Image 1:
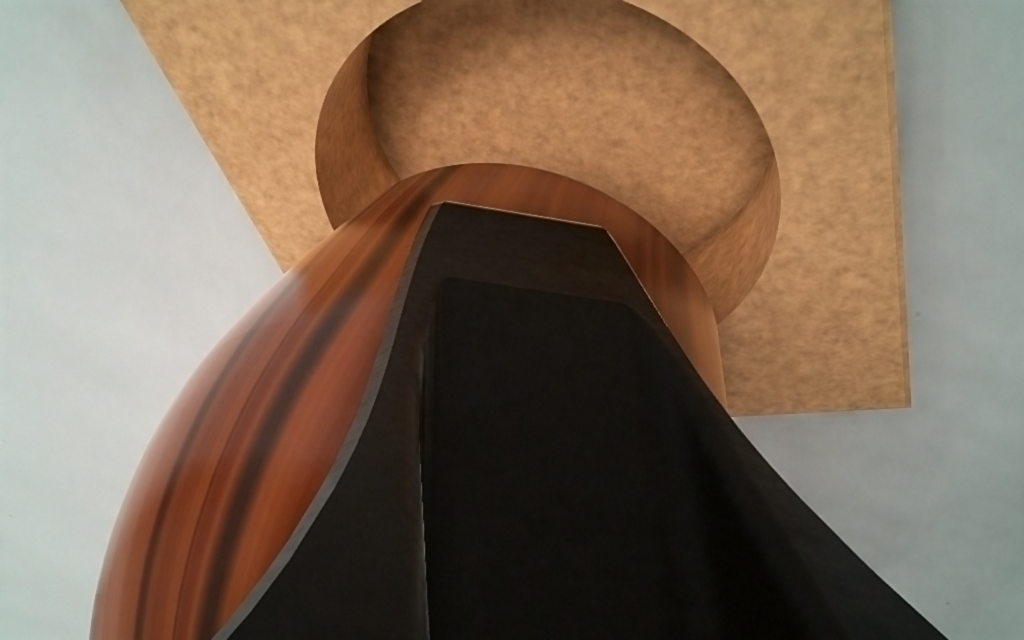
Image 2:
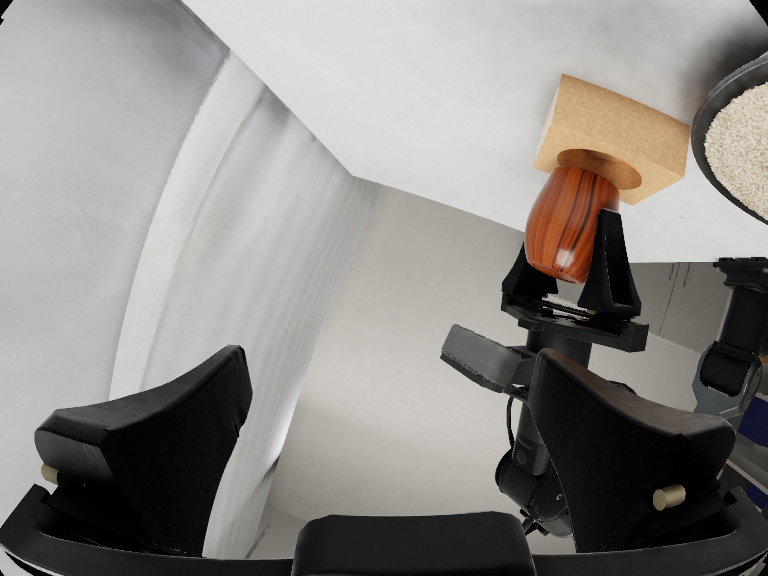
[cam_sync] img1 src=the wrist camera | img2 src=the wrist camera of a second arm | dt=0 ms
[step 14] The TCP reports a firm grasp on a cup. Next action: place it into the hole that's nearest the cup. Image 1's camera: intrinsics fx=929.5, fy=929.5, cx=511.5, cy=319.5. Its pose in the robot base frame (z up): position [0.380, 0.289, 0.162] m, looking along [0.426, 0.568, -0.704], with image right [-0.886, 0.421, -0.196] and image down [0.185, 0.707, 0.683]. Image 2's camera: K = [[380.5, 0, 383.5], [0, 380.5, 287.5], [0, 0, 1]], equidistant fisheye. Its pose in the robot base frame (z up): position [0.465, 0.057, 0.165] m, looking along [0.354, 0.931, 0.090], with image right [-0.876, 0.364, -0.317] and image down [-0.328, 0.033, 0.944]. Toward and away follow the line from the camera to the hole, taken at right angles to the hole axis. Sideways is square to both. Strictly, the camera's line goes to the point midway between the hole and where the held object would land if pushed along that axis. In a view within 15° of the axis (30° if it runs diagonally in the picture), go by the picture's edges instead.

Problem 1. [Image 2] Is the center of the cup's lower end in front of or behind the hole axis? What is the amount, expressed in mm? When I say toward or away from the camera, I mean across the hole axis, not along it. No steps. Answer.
Behind, 13.8 mm
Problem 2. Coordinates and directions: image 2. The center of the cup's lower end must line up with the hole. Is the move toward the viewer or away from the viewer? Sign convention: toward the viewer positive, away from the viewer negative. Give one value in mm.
+13.8
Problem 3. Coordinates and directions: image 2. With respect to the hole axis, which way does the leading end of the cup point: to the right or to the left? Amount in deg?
Right, 3.2°
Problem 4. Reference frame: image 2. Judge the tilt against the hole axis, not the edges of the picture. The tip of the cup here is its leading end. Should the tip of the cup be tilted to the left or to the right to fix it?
The tip should be tilted to the left.
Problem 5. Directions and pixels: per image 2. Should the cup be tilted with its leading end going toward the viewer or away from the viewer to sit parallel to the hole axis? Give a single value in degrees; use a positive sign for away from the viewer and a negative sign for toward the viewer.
-3.5
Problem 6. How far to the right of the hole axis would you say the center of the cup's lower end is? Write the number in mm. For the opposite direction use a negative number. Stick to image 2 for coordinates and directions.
-8.5
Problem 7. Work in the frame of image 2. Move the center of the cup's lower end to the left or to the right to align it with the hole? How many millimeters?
Right, 8.5 mm
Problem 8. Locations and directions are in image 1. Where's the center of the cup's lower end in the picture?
[522, 325]
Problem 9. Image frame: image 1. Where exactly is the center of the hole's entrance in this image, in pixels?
[538, 208]
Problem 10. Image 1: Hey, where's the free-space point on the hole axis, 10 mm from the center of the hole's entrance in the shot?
[527, 247]
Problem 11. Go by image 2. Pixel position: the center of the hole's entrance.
[599, 170]
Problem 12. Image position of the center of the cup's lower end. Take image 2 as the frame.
[585, 184]
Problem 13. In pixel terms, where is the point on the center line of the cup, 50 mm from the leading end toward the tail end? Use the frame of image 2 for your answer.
[568, 237]
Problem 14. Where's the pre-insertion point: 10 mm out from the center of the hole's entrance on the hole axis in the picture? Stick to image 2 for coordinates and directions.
[596, 181]
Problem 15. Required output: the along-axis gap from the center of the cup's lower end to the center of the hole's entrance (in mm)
10.7 mm
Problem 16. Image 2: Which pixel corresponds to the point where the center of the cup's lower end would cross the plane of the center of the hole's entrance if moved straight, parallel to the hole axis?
[588, 173]
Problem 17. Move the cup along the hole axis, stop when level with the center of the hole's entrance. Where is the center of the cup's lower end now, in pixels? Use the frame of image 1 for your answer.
[534, 283]
